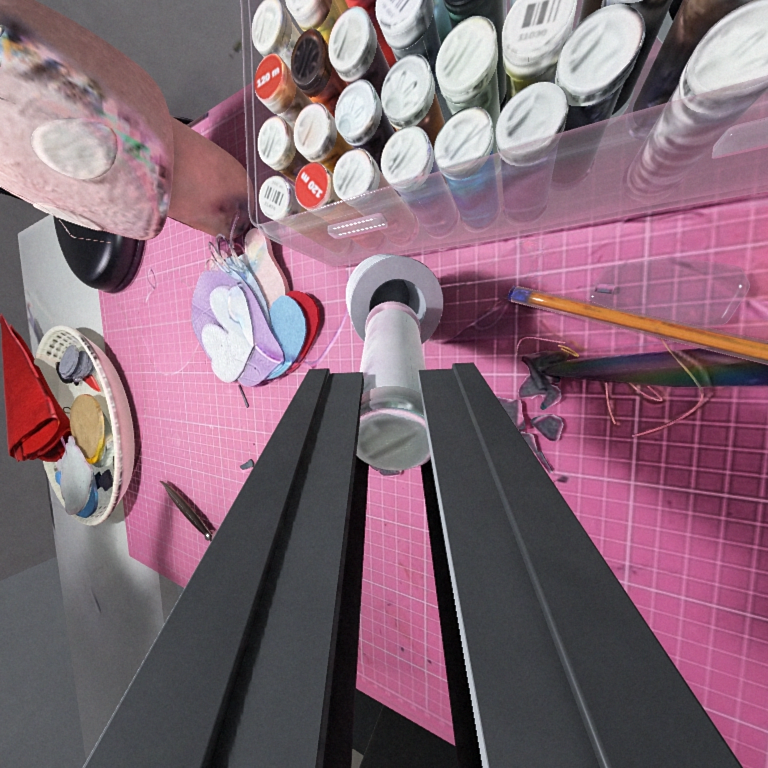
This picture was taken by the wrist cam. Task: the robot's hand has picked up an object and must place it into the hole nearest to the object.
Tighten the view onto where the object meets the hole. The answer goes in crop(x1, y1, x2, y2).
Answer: crop(330, 250, 550, 470)
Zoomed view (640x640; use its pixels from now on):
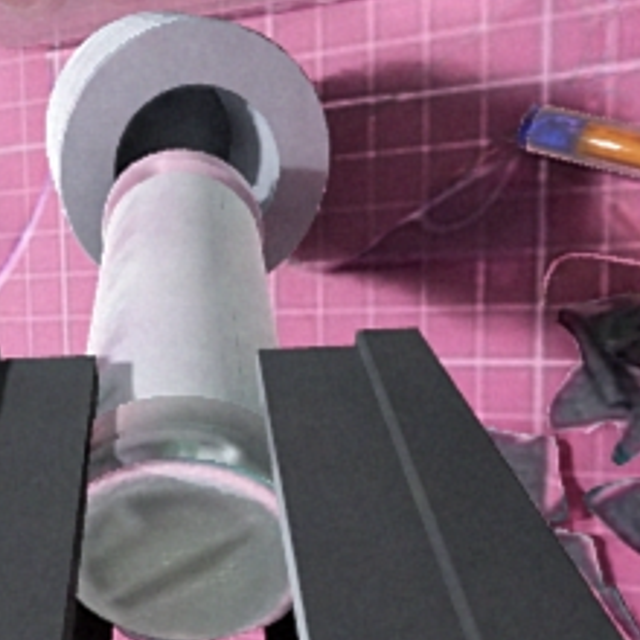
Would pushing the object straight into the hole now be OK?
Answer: No. Tilt the object's tail end 12° right and 8° up in the image, pivoting on its leading end. Shift the object 2.8 mm right and 5.4 mm up in the image. Then guide it straight in.
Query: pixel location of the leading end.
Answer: (182, 223)
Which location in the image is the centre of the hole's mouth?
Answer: (197, 172)
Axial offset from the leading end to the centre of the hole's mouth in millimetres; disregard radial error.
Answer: 4.5 mm
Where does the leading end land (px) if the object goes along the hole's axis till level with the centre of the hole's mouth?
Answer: (176, 214)
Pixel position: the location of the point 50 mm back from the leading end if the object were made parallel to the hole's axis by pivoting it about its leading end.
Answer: (322, 409)
